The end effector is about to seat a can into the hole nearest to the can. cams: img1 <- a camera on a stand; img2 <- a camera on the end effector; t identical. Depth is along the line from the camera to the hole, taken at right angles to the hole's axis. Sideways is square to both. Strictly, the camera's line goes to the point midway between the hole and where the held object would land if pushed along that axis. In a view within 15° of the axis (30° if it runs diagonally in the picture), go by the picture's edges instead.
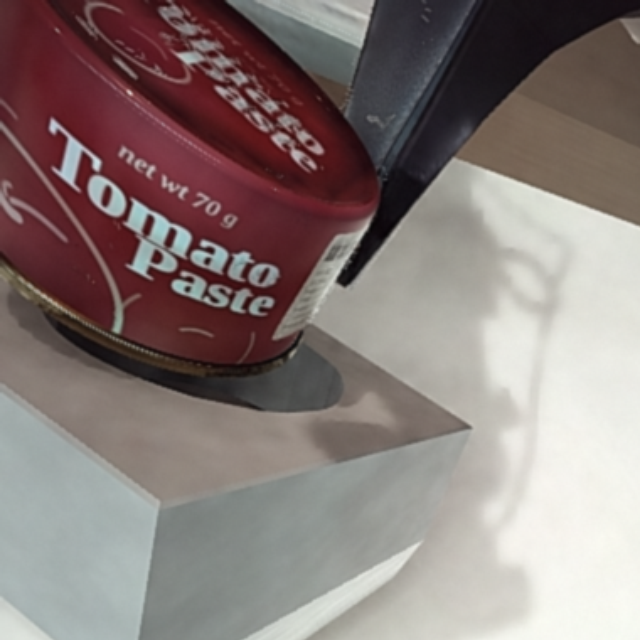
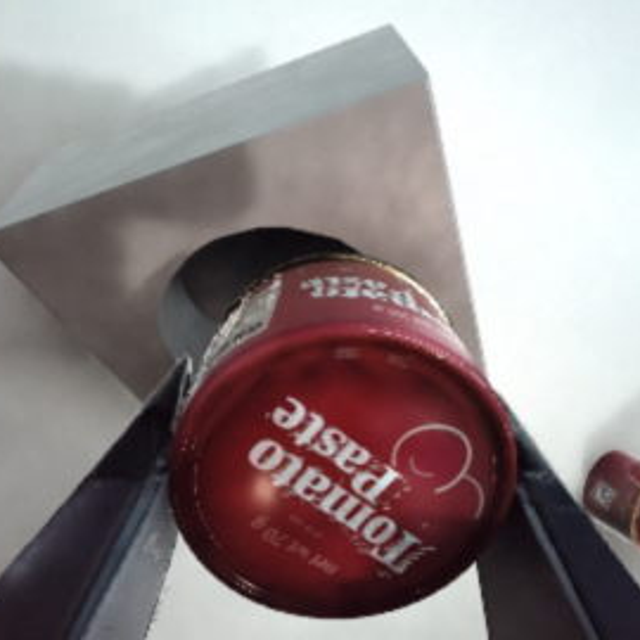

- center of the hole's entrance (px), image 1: (212, 344)
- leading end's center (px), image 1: (158, 264)
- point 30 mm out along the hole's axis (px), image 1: (238, 200)
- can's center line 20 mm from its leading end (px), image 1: (192, 175)
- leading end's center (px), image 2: (336, 372)
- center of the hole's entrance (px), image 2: (283, 329)
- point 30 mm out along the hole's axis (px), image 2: (283, 436)
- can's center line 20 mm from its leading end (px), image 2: (340, 422)
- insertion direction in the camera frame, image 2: [-0.09, -0.64, 0.76]
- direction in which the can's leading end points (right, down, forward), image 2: [-0.05, -0.30, 0.95]
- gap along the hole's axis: 14 mm
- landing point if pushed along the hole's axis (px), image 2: (331, 329)
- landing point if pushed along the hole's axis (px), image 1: (149, 333)
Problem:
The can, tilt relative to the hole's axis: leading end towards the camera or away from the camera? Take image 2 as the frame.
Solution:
away
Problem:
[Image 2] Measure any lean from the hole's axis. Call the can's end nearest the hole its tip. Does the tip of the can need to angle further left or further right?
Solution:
Further left
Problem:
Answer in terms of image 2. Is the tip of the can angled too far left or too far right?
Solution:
Too far right
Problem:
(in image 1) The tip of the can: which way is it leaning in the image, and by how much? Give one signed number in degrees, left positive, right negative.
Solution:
10.1°
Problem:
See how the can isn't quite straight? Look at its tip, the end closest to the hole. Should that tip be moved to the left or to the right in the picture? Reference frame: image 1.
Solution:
Right
